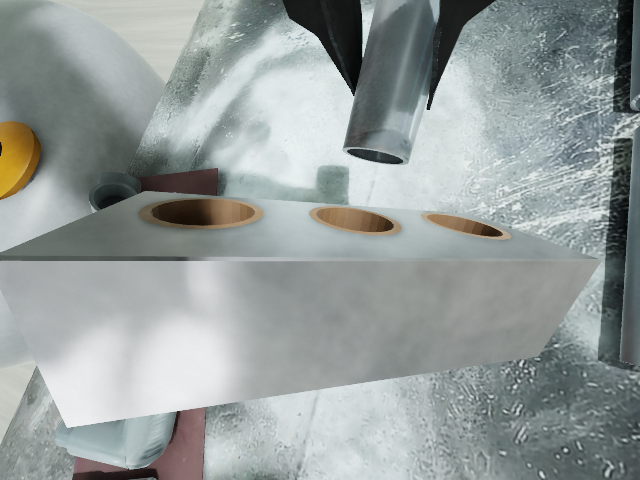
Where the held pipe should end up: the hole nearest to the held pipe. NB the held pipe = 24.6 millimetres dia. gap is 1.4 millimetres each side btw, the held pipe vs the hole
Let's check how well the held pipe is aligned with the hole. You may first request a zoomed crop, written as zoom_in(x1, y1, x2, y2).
zoom_in(230, 0, 550, 320)
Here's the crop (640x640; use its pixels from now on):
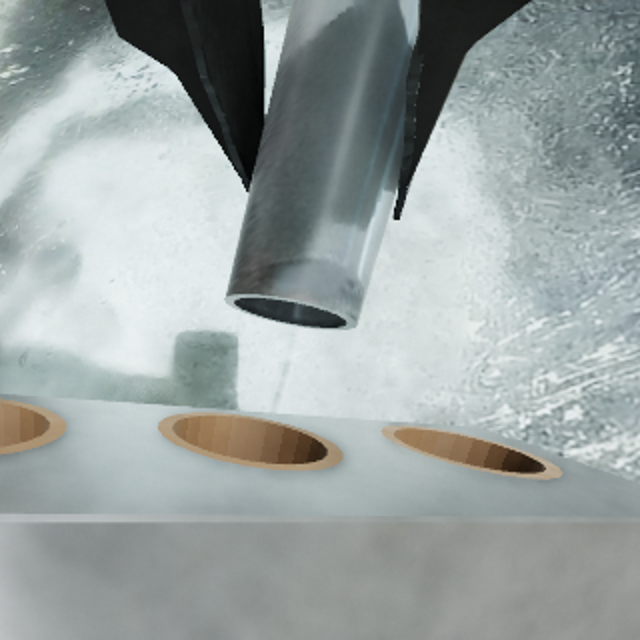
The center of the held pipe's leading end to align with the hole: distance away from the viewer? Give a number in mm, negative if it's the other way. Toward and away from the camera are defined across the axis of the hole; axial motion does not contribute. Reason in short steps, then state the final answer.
Leading end at (289, 314), hole at (249, 436)
Gap along the axis ≈ 20.9 mm
Pushed straight in, it lands at (267, 422)
Its miss has a component of 17.0 px away from the viewer
Scale that way ≈ 1.28 px/mm
Offset = 17.0 / 1.28 = 13.3 mm
Final answer: -13.3
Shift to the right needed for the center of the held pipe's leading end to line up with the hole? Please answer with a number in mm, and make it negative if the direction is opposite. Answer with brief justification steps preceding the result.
Leading end at (289, 314), hole at (249, 436)
Gap along the axis ≈ 20.9 mm
Pushed straight in, it lands at (267, 422)
Its miss has a component of 15.1 px to the right
Scale that way ≈ 5.31 px/mm
Offset = 15.1 / 5.31 = 2.8 mm
Final answer: -2.8
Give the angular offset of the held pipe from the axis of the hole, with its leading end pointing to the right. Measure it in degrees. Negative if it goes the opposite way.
-3
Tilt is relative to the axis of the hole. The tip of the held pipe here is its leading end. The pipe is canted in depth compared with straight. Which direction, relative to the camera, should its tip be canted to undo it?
Away from the camera
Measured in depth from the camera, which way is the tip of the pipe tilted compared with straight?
Toward the camera
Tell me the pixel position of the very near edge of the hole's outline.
(242, 460)
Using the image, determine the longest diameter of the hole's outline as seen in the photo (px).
158 px
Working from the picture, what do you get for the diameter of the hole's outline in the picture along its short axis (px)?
42 px
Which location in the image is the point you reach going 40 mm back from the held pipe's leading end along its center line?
(352, 68)
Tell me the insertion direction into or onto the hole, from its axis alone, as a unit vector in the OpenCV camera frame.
[-0.12, 0.92, 0.37]
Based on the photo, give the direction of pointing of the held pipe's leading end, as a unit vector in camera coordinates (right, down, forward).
[-0.22, 0.95, 0.21]
